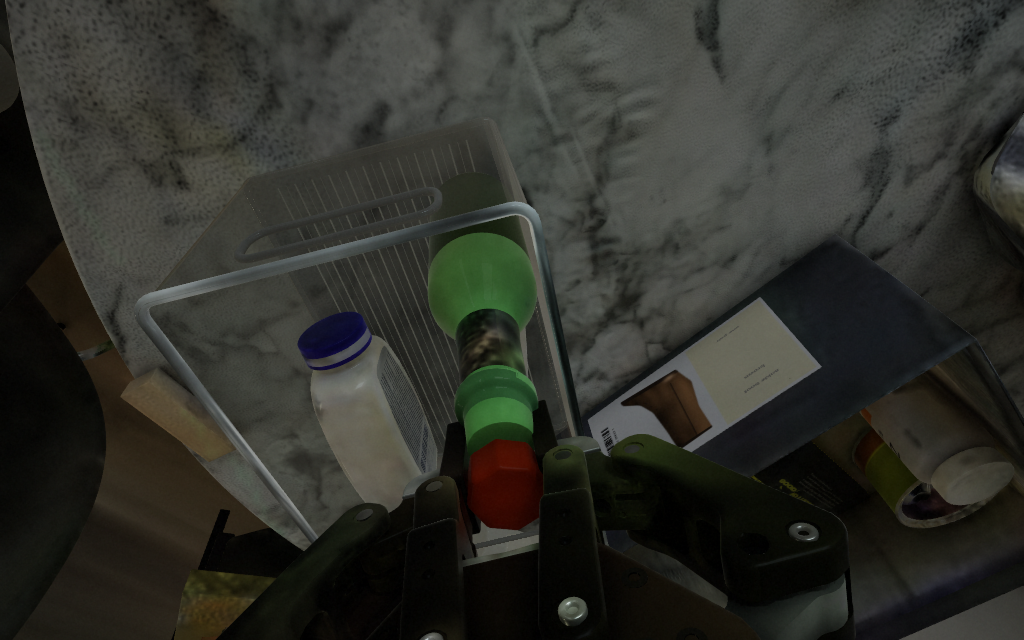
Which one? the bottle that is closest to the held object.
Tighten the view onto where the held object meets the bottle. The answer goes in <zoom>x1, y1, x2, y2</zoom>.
<zoom>400, 390, 580, 570</zoom>
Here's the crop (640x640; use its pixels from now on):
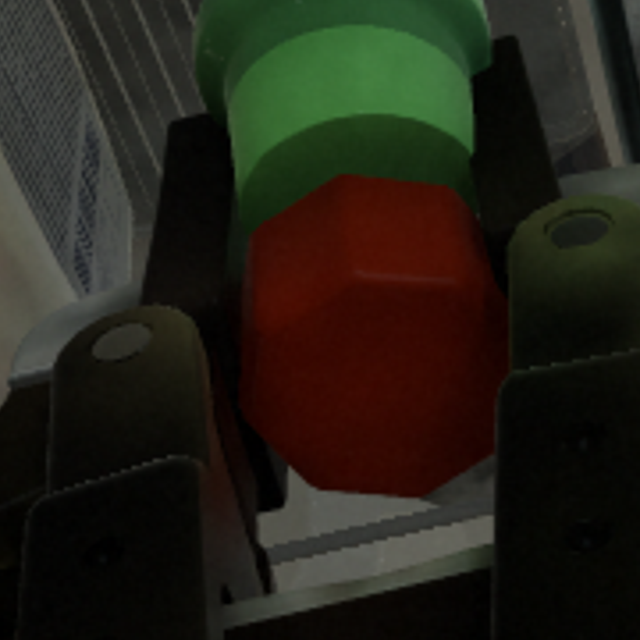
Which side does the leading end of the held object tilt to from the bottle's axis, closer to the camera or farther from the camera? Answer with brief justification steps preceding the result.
If it were straight, the held object would be seen about 51° from end-on
It's seen about 36° from end-on
Its rear end leans 51 - 36 = 15° closer to the camera, so its leading end points farther from the camera
So: farther
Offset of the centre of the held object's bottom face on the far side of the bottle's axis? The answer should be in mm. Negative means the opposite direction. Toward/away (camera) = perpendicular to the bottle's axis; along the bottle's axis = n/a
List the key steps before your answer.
Leading end at (374, 291), bottle at (362, 201)
Gap along the axis ≈ 6.4 mm
Pushed straight on, it lands at (367, 234)
Its miss has a component of 32.9 px farther from the camera
Scale that way ≈ 7.57 px/mm
Offset = 32.9 / 7.57 = 4.3 mm
So: 4.3
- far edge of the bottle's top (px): (372, 282)
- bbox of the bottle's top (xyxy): [238, 114, 483, 283]
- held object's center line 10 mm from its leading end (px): (383, 365)
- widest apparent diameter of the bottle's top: 246 px
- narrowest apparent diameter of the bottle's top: 168 px
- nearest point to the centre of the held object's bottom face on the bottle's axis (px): (369, 258)
